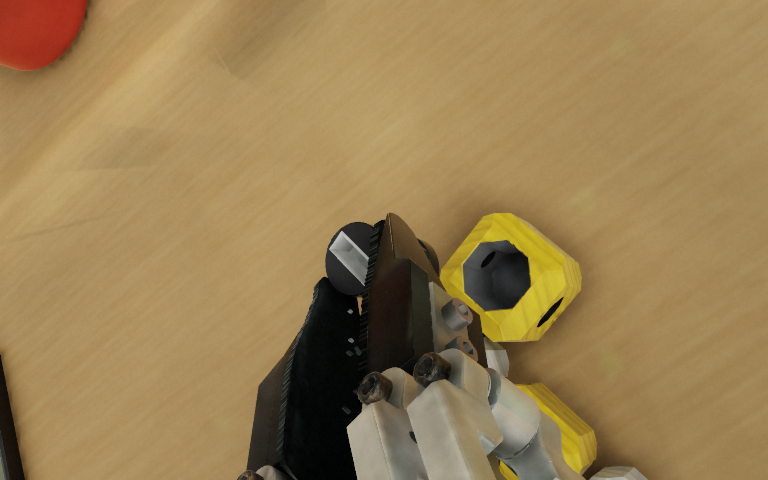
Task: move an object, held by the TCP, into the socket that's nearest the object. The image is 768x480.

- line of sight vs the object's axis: 33°
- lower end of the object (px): (414, 271)
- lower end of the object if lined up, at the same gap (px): (477, 270)
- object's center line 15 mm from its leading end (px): (379, 264)
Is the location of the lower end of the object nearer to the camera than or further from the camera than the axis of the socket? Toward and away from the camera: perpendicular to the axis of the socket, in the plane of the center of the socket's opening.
further
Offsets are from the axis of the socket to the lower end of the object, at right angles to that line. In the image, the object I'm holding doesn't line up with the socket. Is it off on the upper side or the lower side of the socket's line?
lower
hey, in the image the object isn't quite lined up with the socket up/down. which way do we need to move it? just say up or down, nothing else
up
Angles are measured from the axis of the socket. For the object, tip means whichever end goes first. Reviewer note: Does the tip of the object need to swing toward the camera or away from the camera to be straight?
The tip needs to swing 10° away from the camera.
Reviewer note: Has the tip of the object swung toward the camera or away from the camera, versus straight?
The tip has swung 10° toward the camera.
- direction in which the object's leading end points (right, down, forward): [0.57, 0.15, 0.81]
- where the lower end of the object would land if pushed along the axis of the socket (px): (435, 276)
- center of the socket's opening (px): (495, 275)
